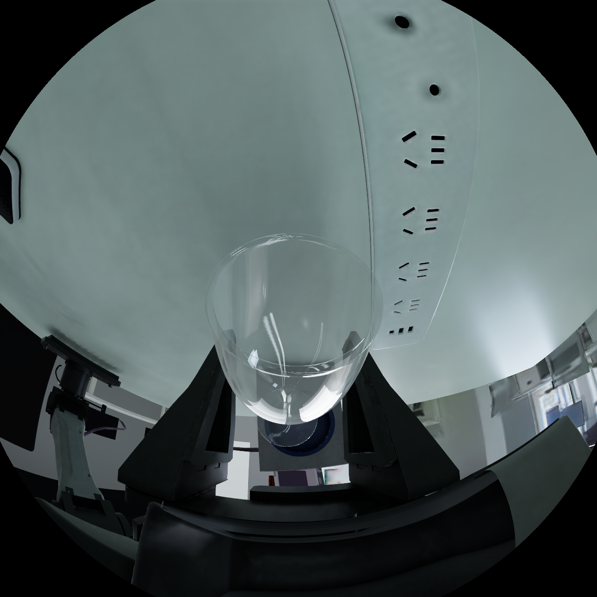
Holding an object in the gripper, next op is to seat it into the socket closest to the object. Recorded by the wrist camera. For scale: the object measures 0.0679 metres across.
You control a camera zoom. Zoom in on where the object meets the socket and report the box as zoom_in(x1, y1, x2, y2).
zoom_in(120, 250, 390, 520)
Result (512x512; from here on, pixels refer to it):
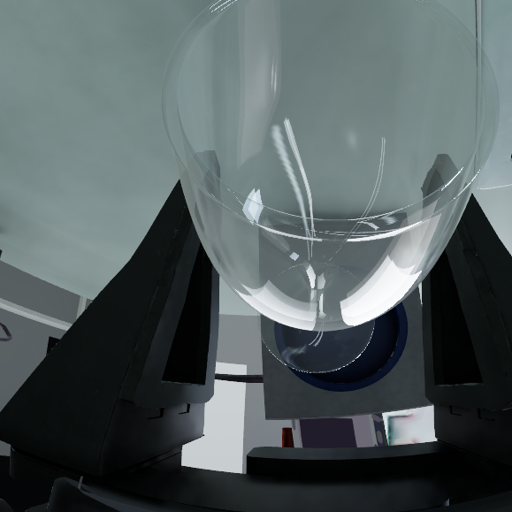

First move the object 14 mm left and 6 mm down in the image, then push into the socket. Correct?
No. That move goes the wrong way. Tilt the object's tail end 6° left, pivoting on its leading end. Move the object 14 mm right and 6 mm down in the image. Then slide it straight in.

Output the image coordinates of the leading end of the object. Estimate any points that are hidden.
(316, 317)

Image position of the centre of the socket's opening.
(340, 327)

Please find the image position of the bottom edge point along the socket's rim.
(340, 383)

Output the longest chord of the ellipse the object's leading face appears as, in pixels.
116

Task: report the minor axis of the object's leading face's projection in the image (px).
109

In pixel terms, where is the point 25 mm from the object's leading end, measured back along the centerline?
(316, 310)

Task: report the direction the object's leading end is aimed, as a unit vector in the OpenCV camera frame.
[-0.06, 0.63, 0.78]

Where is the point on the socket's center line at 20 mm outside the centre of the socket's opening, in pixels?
(339, 323)

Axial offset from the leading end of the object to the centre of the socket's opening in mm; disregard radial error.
Hard to tell when looking along the axis: probably 0 to 12 mm. A side view would help.

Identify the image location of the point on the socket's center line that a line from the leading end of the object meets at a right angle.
(340, 326)

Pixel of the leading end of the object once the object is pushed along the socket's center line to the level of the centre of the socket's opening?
(316, 318)

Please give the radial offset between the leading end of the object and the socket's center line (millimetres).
15
